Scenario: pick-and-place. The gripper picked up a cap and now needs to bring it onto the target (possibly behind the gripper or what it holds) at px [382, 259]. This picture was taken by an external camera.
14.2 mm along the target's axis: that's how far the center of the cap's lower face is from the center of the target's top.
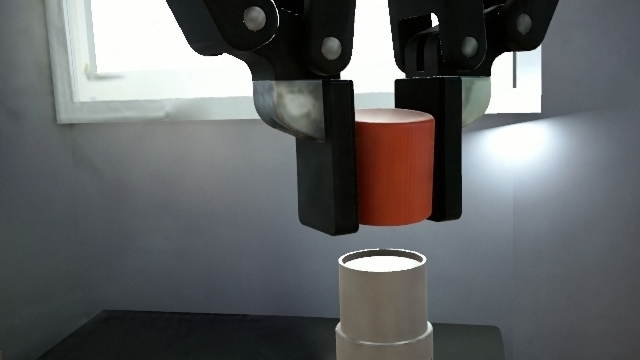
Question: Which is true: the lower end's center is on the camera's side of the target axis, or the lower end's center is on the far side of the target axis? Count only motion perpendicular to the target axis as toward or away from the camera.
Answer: camera's side

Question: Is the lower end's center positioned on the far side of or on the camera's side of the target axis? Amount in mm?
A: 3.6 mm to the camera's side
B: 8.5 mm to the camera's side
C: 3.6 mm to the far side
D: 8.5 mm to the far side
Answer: A

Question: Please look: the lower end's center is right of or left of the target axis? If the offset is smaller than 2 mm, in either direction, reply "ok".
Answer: ok

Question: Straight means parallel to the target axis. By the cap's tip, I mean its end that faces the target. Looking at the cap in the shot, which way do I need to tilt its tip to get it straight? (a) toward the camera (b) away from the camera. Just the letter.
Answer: a

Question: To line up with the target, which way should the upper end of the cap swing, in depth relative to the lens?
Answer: Away from the lens

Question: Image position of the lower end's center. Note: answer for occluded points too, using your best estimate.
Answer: [380, 210]

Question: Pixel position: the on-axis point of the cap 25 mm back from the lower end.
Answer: [382, 116]

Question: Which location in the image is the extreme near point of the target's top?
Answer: [382, 271]

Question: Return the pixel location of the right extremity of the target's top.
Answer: [426, 258]

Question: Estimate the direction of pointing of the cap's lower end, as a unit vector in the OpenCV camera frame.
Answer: [-0.01, 0.97, 0.25]

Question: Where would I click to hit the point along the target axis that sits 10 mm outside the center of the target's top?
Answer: [381, 223]

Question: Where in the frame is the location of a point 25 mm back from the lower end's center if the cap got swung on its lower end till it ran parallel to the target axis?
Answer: [377, 115]
